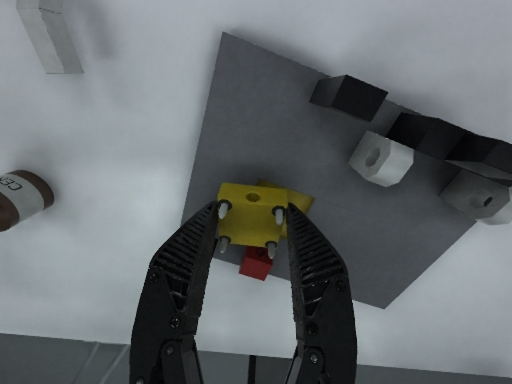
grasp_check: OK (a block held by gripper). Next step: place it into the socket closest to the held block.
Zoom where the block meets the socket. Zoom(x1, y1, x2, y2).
zoom(150, 100, 340, 290)
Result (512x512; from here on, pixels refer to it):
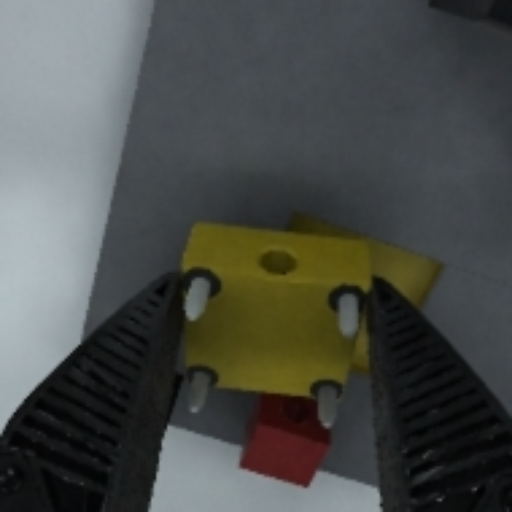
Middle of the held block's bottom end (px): (275, 291)
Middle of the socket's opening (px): (340, 303)
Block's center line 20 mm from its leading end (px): (268, 344)
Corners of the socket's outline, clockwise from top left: (293, 210), (447, 264), (381, 383), (243, 339)
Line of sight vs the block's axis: 44°
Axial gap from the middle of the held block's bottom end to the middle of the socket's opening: 6.9 mm
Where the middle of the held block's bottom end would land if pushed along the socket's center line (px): (276, 280)
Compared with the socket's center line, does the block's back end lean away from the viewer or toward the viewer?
Away
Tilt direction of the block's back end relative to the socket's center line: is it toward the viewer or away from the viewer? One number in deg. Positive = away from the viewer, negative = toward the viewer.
12
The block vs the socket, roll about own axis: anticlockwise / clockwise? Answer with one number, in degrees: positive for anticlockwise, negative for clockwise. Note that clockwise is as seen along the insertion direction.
13
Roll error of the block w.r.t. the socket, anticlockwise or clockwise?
Anticlockwise
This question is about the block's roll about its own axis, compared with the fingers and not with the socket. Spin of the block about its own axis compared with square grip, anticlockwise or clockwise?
Clockwise
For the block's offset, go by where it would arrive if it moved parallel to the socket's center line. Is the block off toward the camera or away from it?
toward
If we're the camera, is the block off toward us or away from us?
toward us
